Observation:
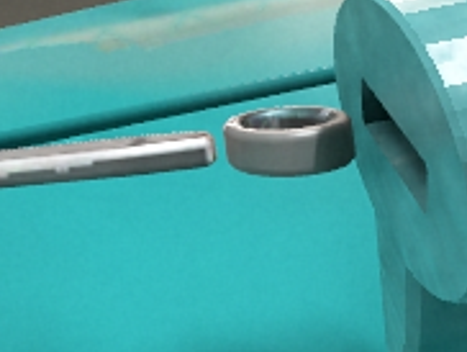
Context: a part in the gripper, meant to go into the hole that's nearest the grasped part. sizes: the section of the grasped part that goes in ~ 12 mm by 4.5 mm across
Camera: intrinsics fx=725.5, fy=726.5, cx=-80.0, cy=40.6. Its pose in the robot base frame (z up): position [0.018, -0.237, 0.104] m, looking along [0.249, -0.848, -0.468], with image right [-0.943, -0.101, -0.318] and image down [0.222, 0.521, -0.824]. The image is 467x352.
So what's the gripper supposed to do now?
Swing the part's rear end 5° toward the bottom of the picture and 2° nearer to the camera, pivoting on its leading end. Turn it 25° clockwise, as seen from its rear end. Shift the part 1.4 mm toward the bottom of the picture and 6.9 mm nearer to the camera. Then guide it straight in.
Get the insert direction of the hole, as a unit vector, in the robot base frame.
[-1.00, 0.00, 0.00]
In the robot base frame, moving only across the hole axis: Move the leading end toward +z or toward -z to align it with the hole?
+z
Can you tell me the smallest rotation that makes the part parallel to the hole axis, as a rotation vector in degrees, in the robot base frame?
[0, 2, 5]
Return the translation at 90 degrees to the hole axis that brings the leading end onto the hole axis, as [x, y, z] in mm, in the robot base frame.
[0.0, 6.0, 3.6]
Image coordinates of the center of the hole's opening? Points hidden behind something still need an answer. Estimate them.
[391, 141]
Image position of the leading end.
[351, 133]
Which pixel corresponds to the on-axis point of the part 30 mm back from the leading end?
[61, 162]
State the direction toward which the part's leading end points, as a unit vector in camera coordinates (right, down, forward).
[0.94, -0.15, -0.31]
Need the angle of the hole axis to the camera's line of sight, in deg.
74°
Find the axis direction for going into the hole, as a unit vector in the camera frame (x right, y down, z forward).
[0.94, -0.22, -0.25]
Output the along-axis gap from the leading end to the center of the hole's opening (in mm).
1.3 mm
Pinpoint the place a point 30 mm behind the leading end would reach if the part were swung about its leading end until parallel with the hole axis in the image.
[63, 183]
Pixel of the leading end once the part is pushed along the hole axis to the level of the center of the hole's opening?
[365, 130]
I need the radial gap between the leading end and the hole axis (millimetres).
7.1 mm
